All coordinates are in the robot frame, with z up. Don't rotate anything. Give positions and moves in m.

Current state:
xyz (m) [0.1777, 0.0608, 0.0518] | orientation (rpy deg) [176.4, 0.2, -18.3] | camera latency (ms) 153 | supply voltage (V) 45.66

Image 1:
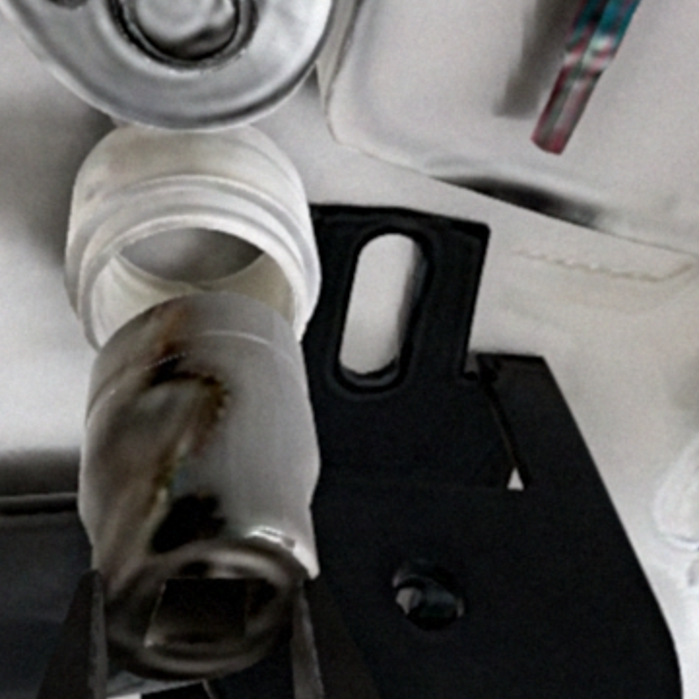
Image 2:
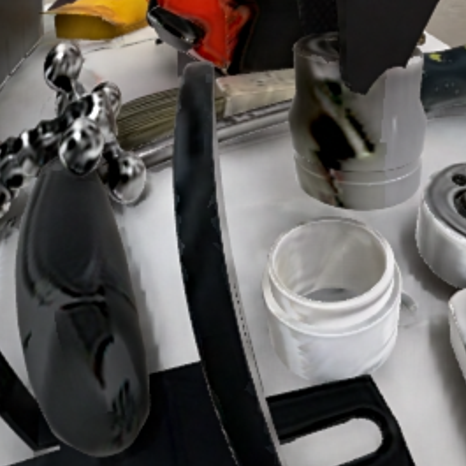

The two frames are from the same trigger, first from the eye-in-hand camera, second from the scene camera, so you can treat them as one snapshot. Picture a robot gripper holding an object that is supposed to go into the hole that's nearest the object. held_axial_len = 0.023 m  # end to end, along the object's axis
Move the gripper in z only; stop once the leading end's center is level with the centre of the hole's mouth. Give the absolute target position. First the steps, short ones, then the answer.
Now at [0.1777, 0.0608, 0.0518]
Move by [0.0000, 0.0000, -0.0149]
x: 0.1777 + 0.0000 = 0.1777
y: 0.0608 + 0.0000 = 0.0608
z: 0.0518 - 0.0149 = 0.0369
Final answer: [0.1777, 0.0608, 0.0369]
